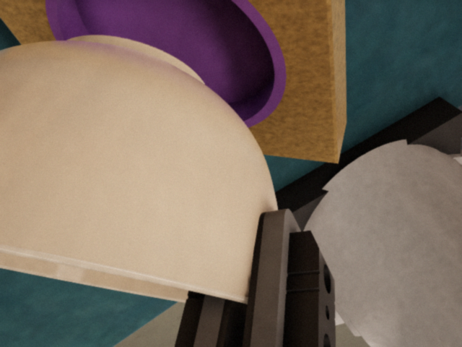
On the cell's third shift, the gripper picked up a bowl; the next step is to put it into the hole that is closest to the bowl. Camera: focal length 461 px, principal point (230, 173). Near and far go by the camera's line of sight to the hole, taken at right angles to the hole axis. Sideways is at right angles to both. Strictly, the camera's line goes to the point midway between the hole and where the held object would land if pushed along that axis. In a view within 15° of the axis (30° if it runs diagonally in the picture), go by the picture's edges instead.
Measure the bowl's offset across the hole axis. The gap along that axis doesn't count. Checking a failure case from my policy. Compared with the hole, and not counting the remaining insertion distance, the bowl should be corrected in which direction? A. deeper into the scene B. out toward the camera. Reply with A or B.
A
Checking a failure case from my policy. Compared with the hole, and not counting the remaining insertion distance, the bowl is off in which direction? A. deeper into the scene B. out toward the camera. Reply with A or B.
B
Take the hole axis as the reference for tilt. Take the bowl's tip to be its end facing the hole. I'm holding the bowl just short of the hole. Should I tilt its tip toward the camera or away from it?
Away from the camera.
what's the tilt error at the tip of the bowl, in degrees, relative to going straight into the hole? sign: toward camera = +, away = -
+7°
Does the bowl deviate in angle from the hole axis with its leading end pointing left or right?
left
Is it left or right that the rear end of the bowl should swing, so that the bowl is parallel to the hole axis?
left
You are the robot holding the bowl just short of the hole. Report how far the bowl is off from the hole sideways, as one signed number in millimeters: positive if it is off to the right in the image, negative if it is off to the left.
-6.3 mm
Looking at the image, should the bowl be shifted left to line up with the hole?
No
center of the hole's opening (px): (165, 58)
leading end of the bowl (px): (133, 80)
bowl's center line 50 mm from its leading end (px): (93, 229)
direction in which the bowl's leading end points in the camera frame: [0.17, -0.94, 0.30]
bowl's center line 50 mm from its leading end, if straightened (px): (65, 215)
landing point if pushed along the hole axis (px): (153, 40)
